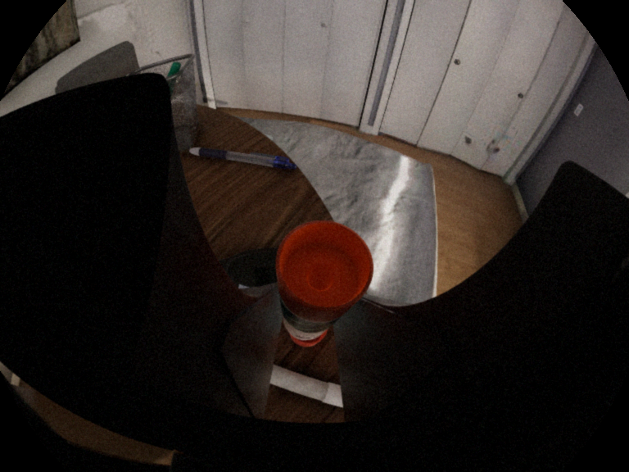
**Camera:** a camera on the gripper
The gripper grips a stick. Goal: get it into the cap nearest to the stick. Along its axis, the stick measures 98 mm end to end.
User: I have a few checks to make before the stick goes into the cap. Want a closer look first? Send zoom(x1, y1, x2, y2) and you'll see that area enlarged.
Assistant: zoom(270, 250, 370, 350)
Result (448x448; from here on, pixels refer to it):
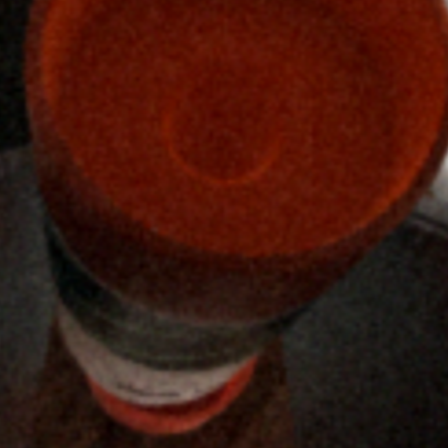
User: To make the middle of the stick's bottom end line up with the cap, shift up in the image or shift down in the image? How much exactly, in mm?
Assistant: 1 mm down
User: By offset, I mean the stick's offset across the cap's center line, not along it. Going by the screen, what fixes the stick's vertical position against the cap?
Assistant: Bring it lower
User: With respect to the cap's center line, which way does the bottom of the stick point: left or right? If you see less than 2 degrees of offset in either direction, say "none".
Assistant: none
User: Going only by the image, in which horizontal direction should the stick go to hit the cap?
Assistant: Rightward
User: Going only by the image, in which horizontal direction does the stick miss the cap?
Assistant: Leftward
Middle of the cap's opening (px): (169, 336)
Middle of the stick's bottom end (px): (152, 325)
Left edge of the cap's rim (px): (86, 334)
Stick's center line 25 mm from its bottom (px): (164, 292)
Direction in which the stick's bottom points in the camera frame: [-0.10, 0.50, 0.86]
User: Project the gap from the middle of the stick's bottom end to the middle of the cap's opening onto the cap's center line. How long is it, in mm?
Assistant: Unclear when looking along the axis: probably 0 to 17 mm. A look from the side would settle it.
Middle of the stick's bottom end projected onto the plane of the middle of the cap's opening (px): (151, 329)
